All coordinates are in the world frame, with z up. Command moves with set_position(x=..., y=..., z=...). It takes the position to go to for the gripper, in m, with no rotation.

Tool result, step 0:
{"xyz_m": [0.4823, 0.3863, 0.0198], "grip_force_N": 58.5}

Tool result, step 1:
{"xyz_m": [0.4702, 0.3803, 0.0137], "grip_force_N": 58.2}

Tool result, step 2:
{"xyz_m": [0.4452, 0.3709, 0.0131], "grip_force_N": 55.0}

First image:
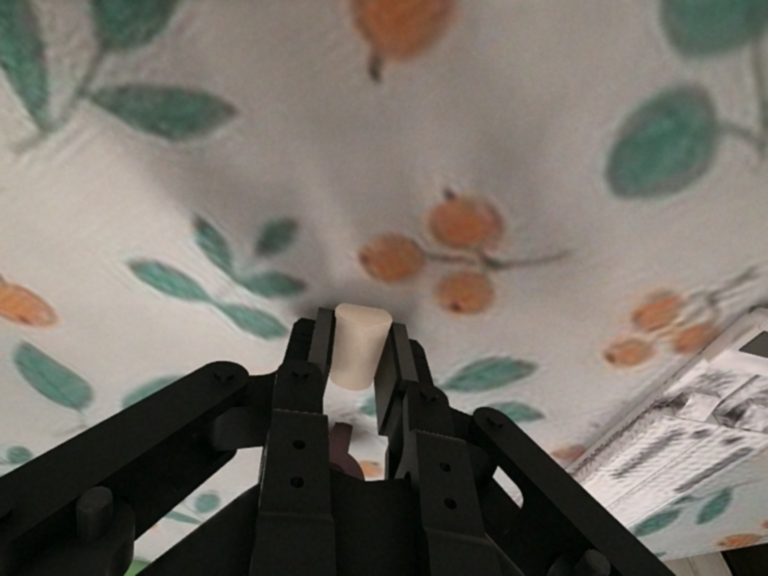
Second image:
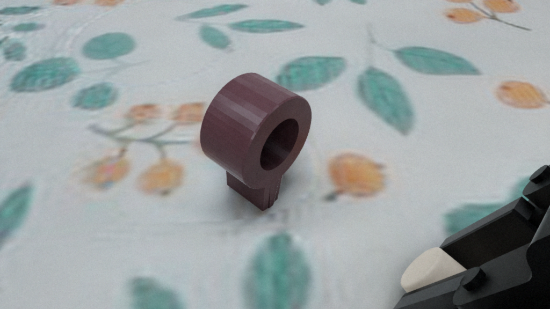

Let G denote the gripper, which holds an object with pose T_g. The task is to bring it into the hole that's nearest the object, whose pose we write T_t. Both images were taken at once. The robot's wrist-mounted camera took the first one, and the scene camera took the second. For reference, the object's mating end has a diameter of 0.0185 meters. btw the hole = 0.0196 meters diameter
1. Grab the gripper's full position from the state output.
[0.4452, 0.3709, 0.0131]
